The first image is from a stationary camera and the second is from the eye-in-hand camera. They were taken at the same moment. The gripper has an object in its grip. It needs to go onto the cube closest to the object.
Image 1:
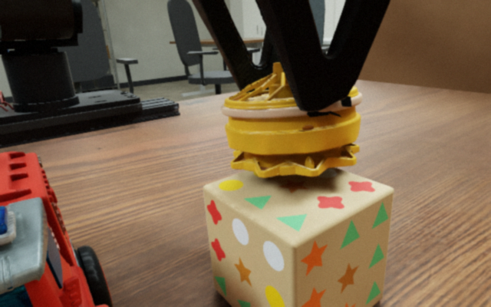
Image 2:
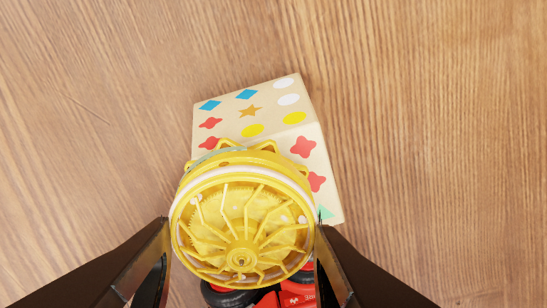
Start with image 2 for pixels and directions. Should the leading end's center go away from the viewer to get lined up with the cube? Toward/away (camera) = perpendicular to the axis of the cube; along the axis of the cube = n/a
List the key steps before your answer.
Image 2: leading end at (246, 193), cube at (273, 194)
Image 1: leading end at (293, 157), cube at (294, 185)
Let g be the gap along the axis, d the offset away from image 2's camera, and s the offset to the right in image 2
s ≈ -10.1 mm
In image 2 it looks -2.2 mm out along the axis: 0.58 g + 0.82 d + 0.03 s = -2.2
In image 1 it looks 10.9 mm out along the axis: 0.9 g - 0.26 d - 0.36 s = 10.9
Solving: g = 6.1 mm, d = -6.7 mm
Final answer: yes
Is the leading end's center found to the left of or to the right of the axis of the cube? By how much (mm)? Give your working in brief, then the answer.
Leading end at (246, 193), cube at (273, 194)
Gap along the axis ≈ 6.2 mm
Pushed straight on, it lands at (245, 184)
Its miss has a component of 26.2 px to the left
Scale that way ≈ 2.6 px/mm
Offset = 26.2 / 2.6 = 10.1 mm
Final answer: left, 10.1 mm
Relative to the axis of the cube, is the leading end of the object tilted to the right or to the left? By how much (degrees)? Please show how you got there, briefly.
Leading end at (246, 193)
30 mm back along its center line: (242, 247)
If it were straight, that would be at (253, 246)
The difference has a component of 10.3 px to the left
At about 3.1 px/mm, that's 10.3 / 3.1 = 3.3 mm
Its tail end leans asin(3.3 / 30) = 6° that way, so its leading end points to the right
Final answer: right, 6°
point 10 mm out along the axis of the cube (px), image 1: (295, 159)
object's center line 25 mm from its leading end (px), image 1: (289, 92)
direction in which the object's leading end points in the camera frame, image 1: [0.10, 0.96, 0.26]
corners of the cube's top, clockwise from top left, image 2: (190, 161), (319, 121), (347, 223), (232, 257)
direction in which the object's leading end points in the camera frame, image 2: [-0.01, -0.51, 0.86]
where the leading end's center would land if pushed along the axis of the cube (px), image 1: (293, 171)
